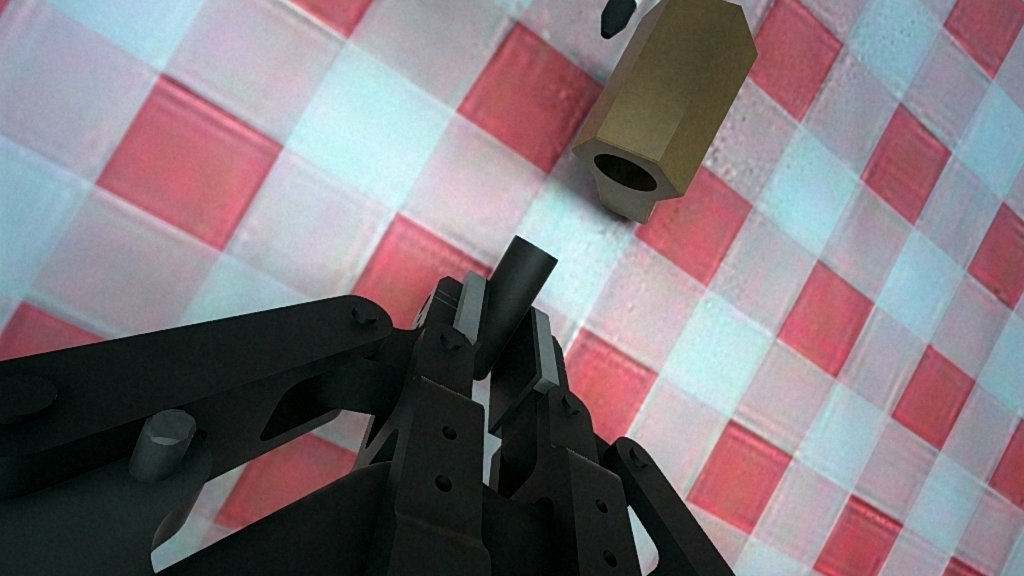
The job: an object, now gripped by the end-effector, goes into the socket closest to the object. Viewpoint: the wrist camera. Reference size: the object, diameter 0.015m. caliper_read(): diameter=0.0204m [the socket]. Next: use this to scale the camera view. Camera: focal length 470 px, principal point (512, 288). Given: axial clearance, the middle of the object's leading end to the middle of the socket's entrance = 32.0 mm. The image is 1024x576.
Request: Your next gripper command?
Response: Swing the object's tail end 3 deg right and 6 deg closer to the camera, pivoting on its leading end. Shift the object 13 mm right. Then push it straight in.
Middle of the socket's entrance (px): (624, 173)
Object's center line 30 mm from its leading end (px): (485, 333)
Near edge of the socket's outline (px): (632, 162)
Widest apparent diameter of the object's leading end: 51 px
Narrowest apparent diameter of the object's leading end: 2 px
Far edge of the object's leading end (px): (537, 248)
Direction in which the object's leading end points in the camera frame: [0.51, -0.86, -0.07]
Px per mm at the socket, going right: 3.4
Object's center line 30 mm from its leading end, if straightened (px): (488, 337)
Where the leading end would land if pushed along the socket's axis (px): (587, 152)
